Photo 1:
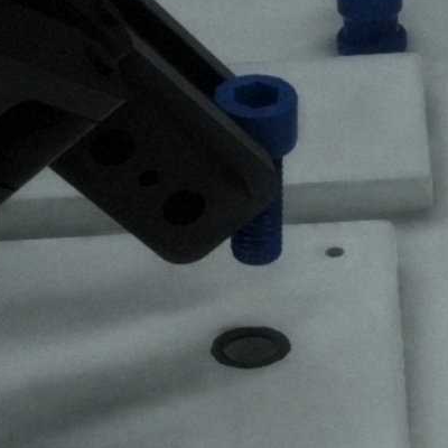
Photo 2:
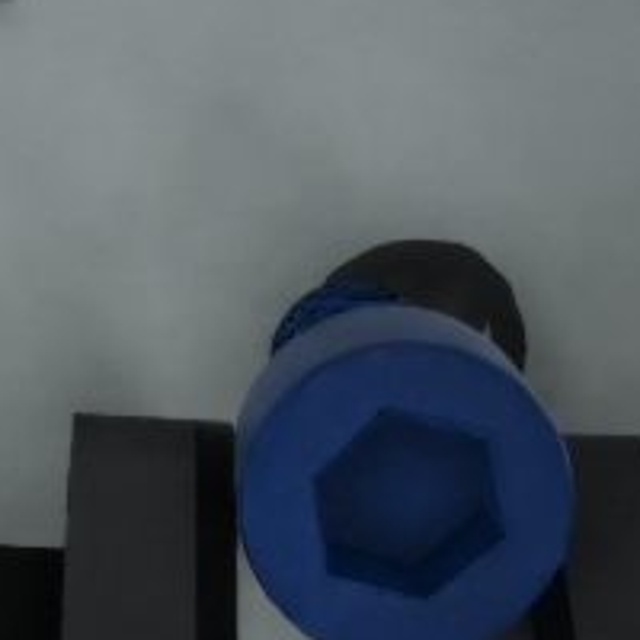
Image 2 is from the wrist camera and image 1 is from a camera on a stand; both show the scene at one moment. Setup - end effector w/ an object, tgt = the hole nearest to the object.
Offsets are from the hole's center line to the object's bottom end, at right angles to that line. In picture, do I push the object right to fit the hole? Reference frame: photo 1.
No
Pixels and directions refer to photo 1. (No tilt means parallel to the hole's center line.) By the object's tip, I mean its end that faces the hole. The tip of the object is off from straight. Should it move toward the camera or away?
toward
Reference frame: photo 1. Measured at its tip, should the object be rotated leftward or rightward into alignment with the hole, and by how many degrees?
Rightward, 4°
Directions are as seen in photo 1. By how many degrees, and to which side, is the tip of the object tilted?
4° to the left
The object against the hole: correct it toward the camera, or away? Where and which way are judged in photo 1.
toward the camera
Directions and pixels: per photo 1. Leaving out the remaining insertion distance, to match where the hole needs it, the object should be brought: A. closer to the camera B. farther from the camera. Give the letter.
A
